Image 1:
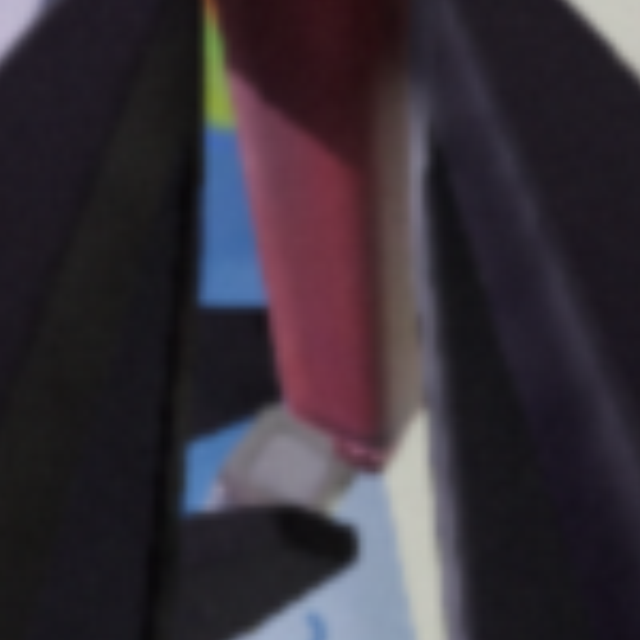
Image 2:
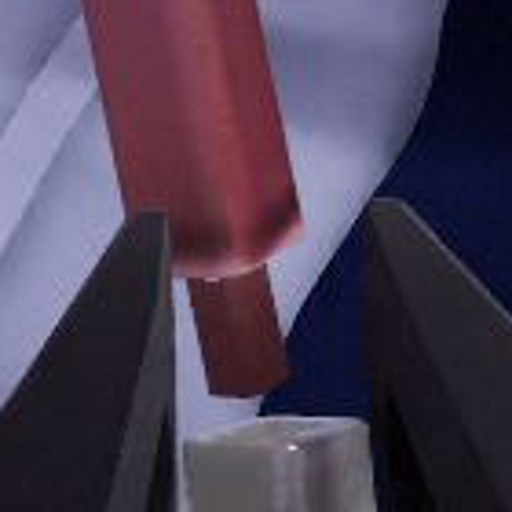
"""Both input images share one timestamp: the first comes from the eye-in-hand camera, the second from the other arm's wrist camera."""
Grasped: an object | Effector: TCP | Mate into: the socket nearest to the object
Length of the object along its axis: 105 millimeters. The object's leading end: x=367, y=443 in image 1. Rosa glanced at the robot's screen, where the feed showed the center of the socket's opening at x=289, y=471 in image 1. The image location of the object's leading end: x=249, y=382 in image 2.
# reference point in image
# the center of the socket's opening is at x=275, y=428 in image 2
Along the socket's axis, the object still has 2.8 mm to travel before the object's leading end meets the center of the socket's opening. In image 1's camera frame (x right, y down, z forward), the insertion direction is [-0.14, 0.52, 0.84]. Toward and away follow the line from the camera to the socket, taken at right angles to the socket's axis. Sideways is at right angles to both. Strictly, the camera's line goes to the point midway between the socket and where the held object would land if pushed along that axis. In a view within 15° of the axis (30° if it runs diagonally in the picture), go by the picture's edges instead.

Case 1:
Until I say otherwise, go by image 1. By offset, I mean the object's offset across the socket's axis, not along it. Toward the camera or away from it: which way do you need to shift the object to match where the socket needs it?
Toward
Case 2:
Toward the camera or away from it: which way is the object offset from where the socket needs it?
Away
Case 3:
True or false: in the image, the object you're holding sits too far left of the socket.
False
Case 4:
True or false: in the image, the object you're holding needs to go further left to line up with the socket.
True
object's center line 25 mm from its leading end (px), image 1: x=355, y=317
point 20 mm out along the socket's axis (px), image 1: x=324, y=400
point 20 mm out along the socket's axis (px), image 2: x=256, y=173
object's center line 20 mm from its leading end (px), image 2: x=202, y=154
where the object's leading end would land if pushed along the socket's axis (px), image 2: x=251, y=416
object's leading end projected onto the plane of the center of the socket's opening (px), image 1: x=361, y=452
